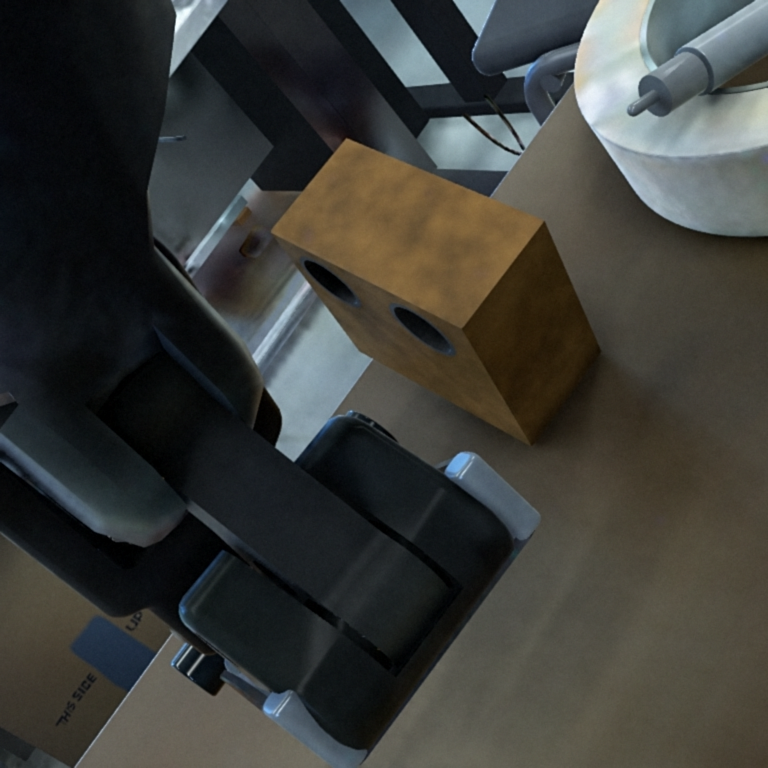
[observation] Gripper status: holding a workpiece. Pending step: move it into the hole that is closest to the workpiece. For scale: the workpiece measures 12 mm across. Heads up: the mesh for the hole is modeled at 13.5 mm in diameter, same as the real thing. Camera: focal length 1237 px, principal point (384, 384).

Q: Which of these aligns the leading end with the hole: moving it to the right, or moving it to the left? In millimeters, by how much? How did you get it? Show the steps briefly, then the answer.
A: Leading end at (375, 430), hole at (422, 329)
Gap along the axis ≈ 22.0 mm
Pushed straight in, it lands at (446, 337)
Its miss has a component of 23.7 px to the right
Scale that way ≈ 5.33 px/mm
Offset = 23.7 / 5.33 = 4.4 mm
Final answer: Left, 4.4 mm
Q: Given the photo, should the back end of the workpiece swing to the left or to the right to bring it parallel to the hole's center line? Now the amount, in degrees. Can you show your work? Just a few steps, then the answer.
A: Leading end at (375, 430)
50 mm back along its center line: (207, 660)
If it were straight, that would be at (202, 656)
The difference has a component of 5.8 px to the right
At about 5.81 px/mm, that's 5.8 / 5.81 = 1.0 mm
Its back end leans asin(1.0 / 50) = 1° that way, so its leading end points to the left
Final answer: Left, 1 degree
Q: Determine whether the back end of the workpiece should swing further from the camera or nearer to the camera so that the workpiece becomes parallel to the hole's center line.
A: Further
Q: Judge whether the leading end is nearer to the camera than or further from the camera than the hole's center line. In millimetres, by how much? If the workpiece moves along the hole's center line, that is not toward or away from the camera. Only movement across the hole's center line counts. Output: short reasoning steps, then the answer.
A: Leading end at (375, 430), hole at (422, 329)
Gap along the axis ≈ 22.0 mm
Pushed straight in, it lands at (446, 337)
Its miss has a component of 8.5 px nearer to the camera
Scale that way ≈ 1.37 px/mm
Offset = 8.5 / 1.37 = 6.2 mm
Final answer: Nearer, 6.2 mm
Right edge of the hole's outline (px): (450, 351)
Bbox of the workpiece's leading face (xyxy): [348, 409, 402, 450]
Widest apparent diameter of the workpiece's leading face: 66 px
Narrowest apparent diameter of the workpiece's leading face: 15 px
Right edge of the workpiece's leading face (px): (401, 450)
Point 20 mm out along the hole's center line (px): (359, 411)
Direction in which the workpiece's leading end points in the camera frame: [0.57, -0.78, 0.27]
